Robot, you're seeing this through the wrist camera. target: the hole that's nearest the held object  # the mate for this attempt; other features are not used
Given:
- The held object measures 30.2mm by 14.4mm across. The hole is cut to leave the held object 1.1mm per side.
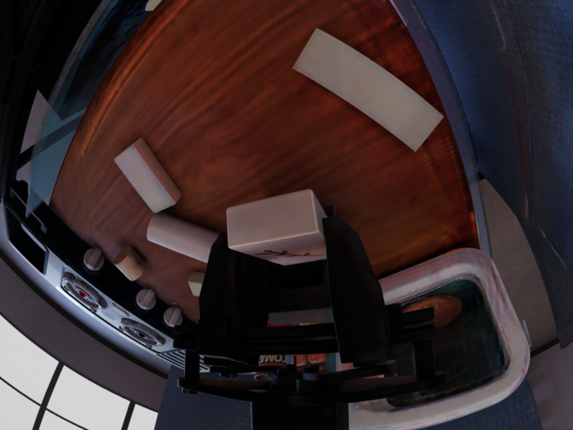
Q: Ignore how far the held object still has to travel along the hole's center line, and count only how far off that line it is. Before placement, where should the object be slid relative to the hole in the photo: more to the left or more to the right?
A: It should be slid more to the left.

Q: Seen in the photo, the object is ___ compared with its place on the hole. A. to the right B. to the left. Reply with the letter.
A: A

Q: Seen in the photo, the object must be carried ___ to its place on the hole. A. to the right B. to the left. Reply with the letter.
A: B

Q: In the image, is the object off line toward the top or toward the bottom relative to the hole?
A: Toward the top

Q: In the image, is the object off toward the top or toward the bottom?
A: Top

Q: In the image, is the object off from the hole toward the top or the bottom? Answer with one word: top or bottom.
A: top

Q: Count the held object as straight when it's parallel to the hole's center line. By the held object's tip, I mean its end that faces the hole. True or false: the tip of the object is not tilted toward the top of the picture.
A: False

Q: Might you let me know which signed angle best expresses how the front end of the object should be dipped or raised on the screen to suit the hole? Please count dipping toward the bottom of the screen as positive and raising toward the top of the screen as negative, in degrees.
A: +14°

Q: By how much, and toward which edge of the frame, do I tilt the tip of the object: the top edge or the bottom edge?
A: 14° toward the bottom edge
